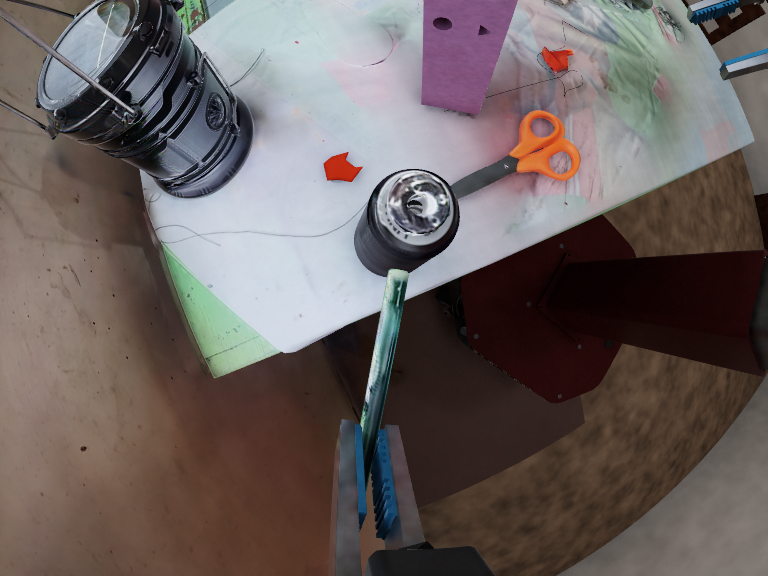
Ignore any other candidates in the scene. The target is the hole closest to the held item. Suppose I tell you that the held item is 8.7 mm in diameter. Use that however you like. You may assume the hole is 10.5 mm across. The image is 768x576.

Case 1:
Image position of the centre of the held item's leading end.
(399, 270)
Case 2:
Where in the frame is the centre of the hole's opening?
(442, 23)
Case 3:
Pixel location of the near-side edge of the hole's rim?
(443, 17)
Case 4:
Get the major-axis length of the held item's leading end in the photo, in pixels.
21
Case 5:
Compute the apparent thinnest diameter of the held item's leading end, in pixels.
1
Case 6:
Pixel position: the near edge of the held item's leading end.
(399, 269)
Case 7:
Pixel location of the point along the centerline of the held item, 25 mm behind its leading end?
(388, 329)
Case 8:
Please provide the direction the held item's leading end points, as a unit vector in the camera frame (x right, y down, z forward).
[0.18, -0.98, -0.01]
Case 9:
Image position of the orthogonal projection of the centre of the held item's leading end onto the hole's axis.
(397, 270)
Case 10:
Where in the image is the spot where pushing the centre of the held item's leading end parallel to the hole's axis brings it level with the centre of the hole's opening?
(444, 21)
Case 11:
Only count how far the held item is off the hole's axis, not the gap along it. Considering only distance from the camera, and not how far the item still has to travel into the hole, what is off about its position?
It is too close to the camera
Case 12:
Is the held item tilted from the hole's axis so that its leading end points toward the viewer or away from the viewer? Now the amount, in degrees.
0.2° away
